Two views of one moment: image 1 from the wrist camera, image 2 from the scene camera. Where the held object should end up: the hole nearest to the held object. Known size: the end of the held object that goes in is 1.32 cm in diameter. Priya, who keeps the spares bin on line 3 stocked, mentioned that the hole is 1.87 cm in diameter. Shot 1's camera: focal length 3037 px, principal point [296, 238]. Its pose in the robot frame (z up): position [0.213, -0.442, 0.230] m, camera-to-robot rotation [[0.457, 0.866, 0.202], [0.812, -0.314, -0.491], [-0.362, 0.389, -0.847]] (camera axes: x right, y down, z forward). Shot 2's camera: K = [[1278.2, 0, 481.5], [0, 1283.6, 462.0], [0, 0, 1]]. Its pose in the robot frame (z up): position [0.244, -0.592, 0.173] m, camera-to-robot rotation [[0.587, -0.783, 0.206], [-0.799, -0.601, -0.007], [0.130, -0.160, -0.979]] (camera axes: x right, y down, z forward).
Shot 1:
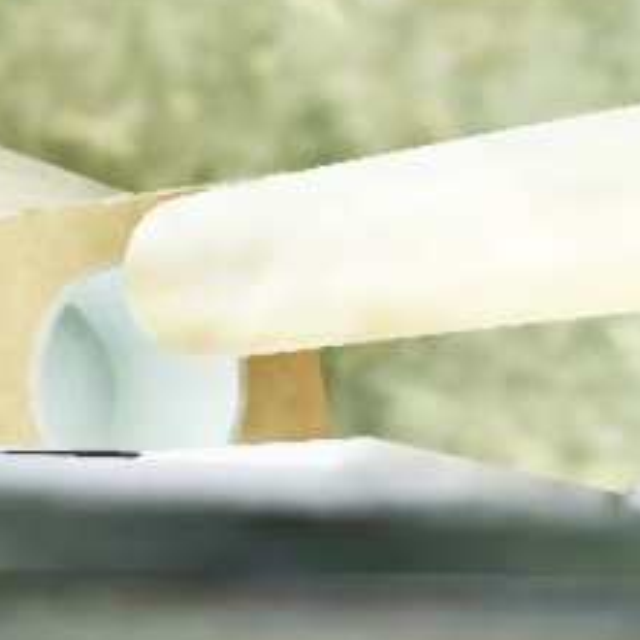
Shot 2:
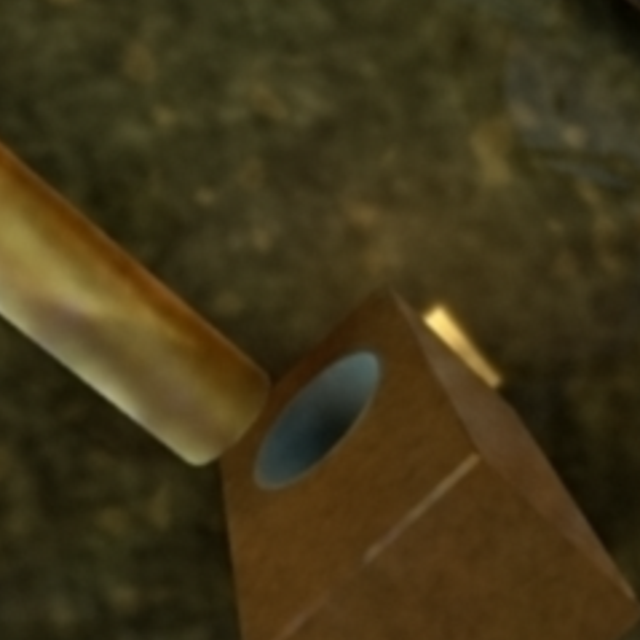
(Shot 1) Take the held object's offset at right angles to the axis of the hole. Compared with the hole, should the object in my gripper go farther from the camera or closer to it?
It should go closer to the camera.

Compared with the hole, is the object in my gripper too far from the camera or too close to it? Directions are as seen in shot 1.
It's too far from the camera.

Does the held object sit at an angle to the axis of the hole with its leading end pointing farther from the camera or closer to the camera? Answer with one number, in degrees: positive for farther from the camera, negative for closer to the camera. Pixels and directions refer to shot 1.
1

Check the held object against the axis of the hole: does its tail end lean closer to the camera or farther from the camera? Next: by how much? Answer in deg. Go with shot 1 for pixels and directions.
closer, 1 degree

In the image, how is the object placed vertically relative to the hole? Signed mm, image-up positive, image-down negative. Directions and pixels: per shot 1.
+7 mm

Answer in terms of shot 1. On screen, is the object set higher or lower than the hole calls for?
higher
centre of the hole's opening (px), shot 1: [139, 381]
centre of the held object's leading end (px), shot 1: [186, 280]
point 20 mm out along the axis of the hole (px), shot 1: [274, 366]
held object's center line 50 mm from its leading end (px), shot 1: [563, 217]
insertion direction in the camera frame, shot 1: [-0.55, 0.09, 0.83]
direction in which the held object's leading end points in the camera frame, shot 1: [-0.52, 0.09, 0.85]
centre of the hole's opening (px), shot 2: [317, 417]
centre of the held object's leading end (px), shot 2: [236, 424]
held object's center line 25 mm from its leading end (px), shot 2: [57, 276]
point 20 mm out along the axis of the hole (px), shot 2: [181, 297]
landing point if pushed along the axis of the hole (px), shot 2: [268, 451]
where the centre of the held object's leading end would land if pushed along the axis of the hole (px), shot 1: [155, 285]

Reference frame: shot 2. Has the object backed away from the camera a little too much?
Yes

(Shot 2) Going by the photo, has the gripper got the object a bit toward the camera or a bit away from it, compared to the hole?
A bit away from the camera, 5 mm.
